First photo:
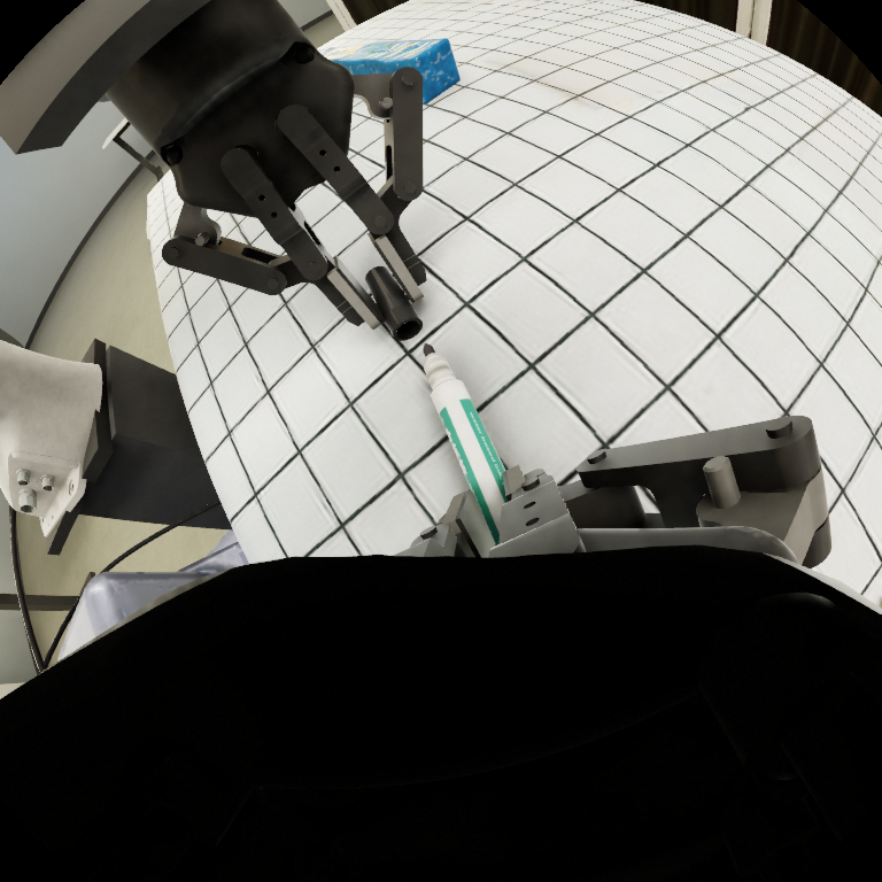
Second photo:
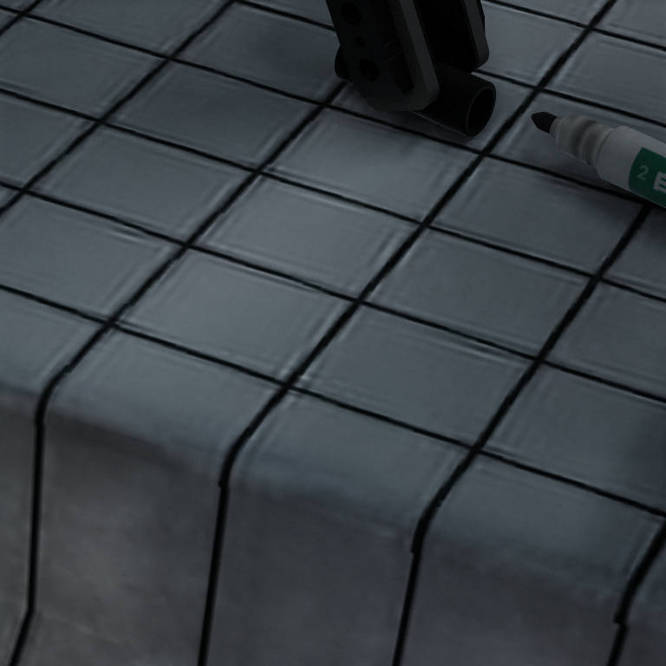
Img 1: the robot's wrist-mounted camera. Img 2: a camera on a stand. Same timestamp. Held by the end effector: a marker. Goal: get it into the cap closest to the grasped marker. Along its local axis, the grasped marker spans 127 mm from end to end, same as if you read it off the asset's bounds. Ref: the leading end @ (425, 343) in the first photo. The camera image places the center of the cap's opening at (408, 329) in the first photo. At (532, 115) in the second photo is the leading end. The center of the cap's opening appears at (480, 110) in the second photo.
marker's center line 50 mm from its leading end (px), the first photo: (469, 438)
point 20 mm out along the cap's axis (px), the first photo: (425, 360)
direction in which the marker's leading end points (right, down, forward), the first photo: [-0.37, -0.86, 0.35]
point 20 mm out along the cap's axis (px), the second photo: (544, 136)
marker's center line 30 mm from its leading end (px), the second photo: (626, 157)
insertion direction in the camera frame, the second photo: [-0.81, -0.39, 0.44]
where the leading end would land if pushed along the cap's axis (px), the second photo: (489, 98)
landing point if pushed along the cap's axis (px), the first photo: (413, 323)
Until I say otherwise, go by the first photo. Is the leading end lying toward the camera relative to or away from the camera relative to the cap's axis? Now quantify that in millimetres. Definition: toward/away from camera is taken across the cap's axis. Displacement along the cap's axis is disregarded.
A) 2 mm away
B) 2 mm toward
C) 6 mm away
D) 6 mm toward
B
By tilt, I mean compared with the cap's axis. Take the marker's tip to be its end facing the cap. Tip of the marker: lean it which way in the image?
Left
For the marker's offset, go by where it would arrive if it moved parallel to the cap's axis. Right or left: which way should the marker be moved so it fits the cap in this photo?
left
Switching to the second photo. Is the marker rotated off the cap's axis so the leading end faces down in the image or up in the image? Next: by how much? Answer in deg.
up, 1°
